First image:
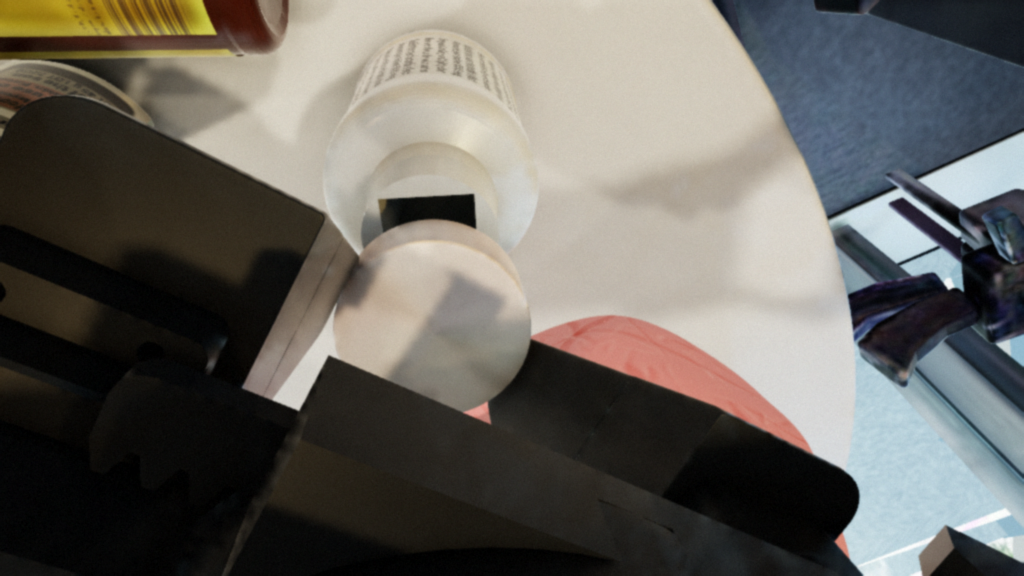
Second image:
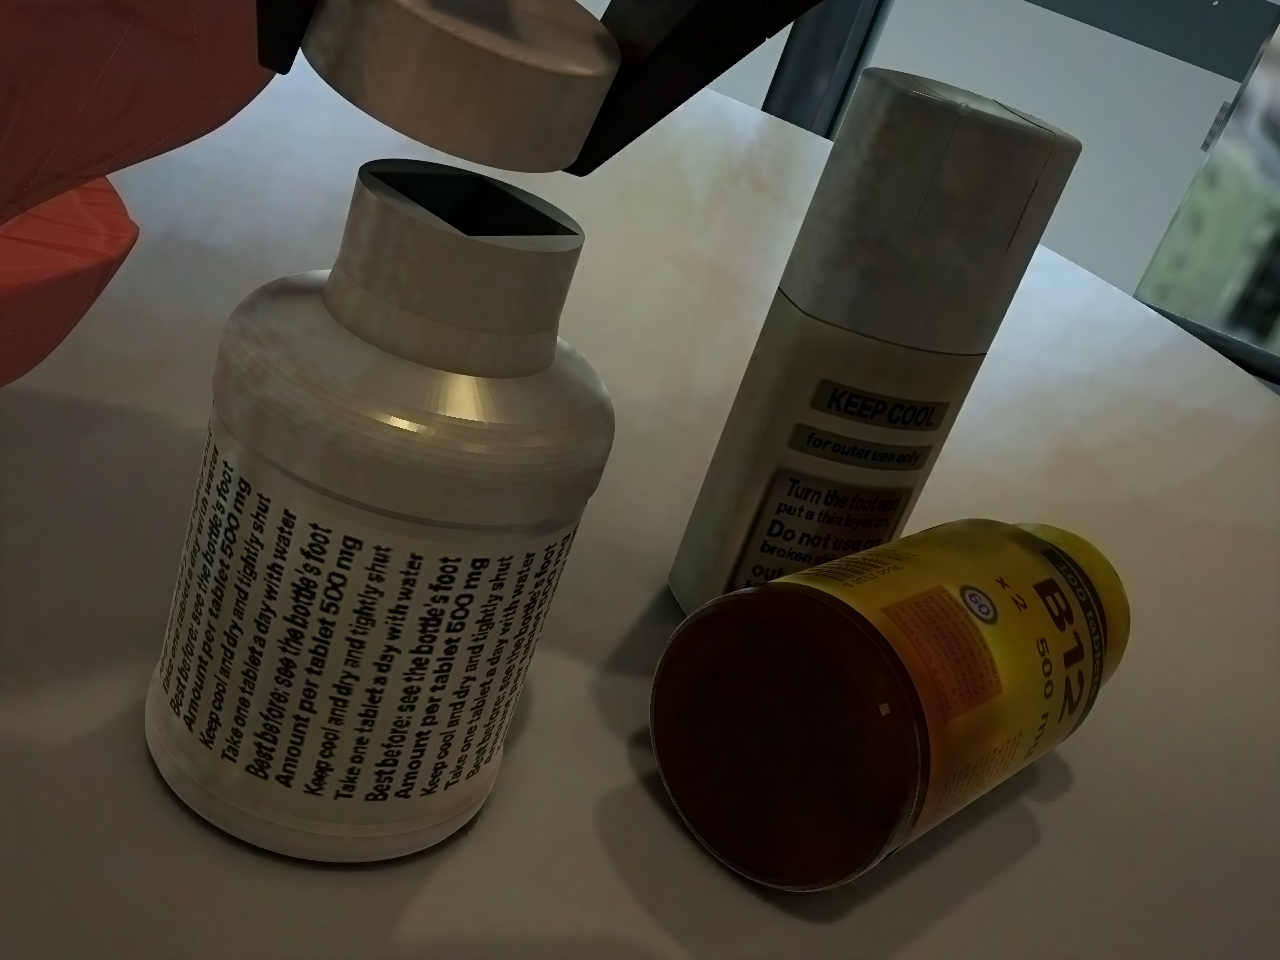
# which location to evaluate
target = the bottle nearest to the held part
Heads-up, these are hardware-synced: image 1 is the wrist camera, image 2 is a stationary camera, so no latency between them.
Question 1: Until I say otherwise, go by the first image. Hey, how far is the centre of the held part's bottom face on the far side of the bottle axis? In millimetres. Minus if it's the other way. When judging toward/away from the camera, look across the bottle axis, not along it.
10.4
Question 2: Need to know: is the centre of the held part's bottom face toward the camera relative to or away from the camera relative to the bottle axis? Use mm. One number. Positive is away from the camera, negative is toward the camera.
10.4
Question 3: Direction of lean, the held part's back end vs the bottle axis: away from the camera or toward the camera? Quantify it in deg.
toward, 10.7°
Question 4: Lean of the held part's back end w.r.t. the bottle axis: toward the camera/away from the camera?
toward
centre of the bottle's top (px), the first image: (430, 238)
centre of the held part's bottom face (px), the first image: (434, 305)
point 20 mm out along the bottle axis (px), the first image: (428, 286)
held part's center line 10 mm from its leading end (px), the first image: (434, 325)
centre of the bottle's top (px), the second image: (473, 203)
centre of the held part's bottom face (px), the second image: (444, 90)
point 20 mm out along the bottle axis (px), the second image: (514, 56)
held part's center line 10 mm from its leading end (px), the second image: (471, 22)
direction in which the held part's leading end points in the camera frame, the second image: [-0.43, 0.74, 0.52]
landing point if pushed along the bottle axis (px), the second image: (423, 172)
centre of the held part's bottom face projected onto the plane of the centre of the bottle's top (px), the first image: (435, 277)
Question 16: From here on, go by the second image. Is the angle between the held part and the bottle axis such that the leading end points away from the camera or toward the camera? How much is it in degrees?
away, 8.3°
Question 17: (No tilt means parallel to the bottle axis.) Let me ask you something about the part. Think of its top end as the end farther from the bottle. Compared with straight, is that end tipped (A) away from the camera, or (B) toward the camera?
B
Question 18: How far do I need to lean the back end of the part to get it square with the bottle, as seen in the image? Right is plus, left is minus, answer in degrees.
-6.8°
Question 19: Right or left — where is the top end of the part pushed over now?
It is pushed over to the right.
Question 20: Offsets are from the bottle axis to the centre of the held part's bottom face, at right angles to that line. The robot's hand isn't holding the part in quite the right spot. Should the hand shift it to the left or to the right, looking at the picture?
It should shift it to the right.
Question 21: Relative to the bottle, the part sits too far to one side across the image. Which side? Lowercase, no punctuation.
left
